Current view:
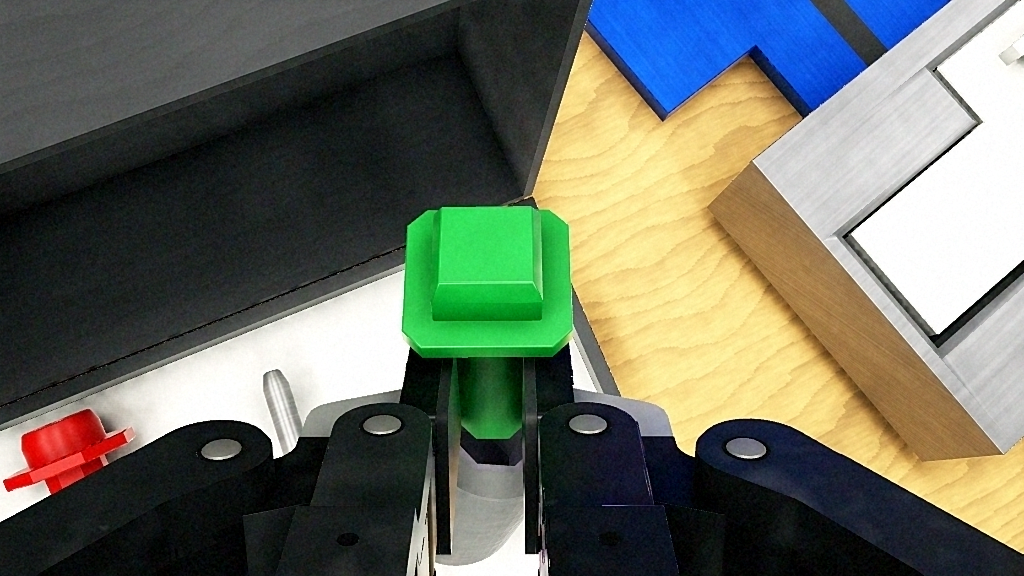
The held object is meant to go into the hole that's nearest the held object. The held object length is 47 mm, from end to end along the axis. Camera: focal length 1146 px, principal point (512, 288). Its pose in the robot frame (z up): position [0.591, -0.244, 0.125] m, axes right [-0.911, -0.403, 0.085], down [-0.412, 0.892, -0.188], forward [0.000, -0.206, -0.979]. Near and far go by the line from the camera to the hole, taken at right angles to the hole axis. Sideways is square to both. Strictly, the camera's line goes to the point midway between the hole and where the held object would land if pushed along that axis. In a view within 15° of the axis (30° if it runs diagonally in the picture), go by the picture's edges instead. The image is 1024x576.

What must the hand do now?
Swing the held object's tail end 13 degrees right, pivoting on its leading end. Shift the held object 2 mm right and 3 mm away from the camera. Then push it straight in.
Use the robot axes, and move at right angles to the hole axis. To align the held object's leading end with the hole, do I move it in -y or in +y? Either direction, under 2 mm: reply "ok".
-y
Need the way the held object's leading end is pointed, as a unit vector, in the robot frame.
[-0.23, 0.31, -0.92]
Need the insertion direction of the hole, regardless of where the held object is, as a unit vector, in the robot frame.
[0.00, 0.31, -0.95]
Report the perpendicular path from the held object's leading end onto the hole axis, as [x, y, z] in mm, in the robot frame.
[-2.2, -3.0, -0.9]
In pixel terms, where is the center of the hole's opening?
(496, 421)
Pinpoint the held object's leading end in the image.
(493, 404)
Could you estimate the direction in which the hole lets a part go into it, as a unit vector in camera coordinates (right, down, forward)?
[-0.20, 0.45, 0.87]
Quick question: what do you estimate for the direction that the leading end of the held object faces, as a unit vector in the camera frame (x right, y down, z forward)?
[0.01, 0.55, 0.84]
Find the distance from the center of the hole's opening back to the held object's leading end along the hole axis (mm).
13
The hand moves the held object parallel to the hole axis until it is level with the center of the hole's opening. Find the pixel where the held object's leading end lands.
(478, 431)
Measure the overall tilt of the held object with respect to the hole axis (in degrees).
13
